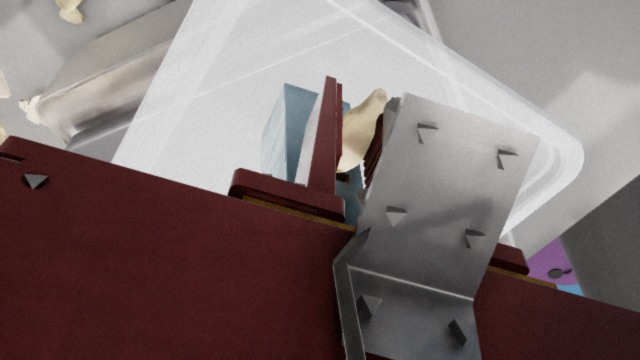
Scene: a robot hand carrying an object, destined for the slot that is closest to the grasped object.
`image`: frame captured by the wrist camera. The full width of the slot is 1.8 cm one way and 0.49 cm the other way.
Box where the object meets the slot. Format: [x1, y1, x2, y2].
[250, 60, 400, 210]
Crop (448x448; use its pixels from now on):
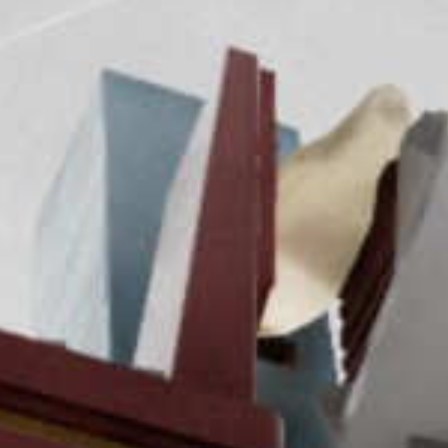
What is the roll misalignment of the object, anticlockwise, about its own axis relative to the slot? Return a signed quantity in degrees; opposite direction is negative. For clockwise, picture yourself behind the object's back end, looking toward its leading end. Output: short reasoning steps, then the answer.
Across its leading end, its midline runs from (223, 320) to (278, 336)
Matched to the slot, that would run from (223, 318) to (279, 338)
So it's rolled about 5° anticlockwise
So: +5
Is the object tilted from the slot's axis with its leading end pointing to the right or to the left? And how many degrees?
left, 1°
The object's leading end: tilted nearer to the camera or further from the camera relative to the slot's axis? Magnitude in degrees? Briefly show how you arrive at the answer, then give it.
If it were straight, the object would be seen about 54° from end-on
It's seen about 62° from end-on
Its back end leans 62 - 54 = 8° further from the camera, so its leading end points nearer to the camera
So: nearer, 8°
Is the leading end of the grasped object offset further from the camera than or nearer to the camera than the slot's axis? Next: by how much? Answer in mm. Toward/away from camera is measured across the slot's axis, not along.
further, 1.6 mm
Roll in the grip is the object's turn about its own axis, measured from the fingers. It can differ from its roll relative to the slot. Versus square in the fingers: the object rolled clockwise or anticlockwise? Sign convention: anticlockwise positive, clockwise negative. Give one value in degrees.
+12
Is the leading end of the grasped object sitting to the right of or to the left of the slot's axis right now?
right
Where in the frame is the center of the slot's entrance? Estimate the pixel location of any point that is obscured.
(229, 337)
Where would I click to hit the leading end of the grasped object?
(251, 328)
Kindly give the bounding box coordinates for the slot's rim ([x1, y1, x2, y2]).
[159, 305, 298, 369]
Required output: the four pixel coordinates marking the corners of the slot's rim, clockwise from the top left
(159, 305), (295, 342), (298, 369), (161, 332)
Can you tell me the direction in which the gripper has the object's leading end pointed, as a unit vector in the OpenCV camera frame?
[-0.45, 0.74, 0.50]
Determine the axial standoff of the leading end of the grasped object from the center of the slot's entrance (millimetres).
1.6 mm
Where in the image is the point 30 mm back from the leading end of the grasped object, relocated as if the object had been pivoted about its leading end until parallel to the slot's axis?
(361, 138)
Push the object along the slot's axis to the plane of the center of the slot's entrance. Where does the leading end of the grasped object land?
(246, 337)
